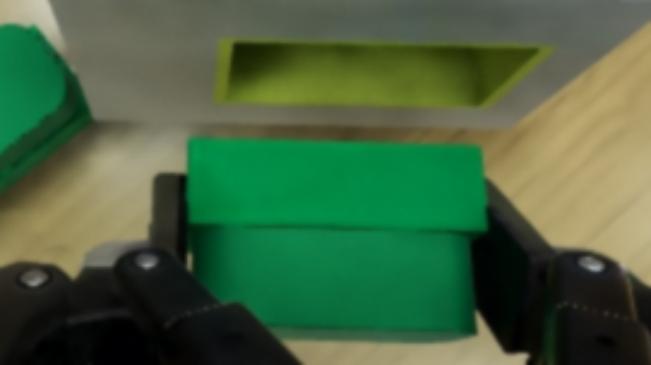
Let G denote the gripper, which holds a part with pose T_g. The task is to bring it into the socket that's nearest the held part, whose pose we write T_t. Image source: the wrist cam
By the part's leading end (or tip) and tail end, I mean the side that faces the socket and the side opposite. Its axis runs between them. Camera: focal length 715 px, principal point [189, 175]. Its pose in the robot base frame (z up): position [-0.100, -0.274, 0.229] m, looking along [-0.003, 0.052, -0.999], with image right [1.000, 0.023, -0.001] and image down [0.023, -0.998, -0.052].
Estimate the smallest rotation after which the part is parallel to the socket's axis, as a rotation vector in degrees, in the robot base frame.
[2, 0, 0]
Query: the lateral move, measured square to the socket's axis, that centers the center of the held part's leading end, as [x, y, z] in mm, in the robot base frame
[11.7, 0.0, -0.1]
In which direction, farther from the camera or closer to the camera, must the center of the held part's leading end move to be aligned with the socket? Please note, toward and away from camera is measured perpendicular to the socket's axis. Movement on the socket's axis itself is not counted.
farther
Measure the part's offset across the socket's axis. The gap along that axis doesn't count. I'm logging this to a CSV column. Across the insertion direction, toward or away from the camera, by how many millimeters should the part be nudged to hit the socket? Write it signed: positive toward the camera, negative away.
-2.6
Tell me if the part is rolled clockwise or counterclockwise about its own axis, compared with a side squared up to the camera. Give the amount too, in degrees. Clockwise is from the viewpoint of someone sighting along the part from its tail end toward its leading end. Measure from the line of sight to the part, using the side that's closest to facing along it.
11.1 deg clockwise
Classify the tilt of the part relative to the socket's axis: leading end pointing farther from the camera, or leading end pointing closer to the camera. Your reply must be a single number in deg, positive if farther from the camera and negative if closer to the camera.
2.3
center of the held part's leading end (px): [321, 164]
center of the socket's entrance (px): [367, 77]
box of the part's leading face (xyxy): [186, 136, 483, 187]
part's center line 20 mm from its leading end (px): [324, 248]
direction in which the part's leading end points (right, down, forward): [0.03, -0.95, 0.31]
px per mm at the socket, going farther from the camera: 1.6
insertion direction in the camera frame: [0.02, -0.96, 0.27]
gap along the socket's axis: 22.2 mm
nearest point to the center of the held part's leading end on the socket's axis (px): [372, 165]
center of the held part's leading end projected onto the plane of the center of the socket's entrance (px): [319, 76]
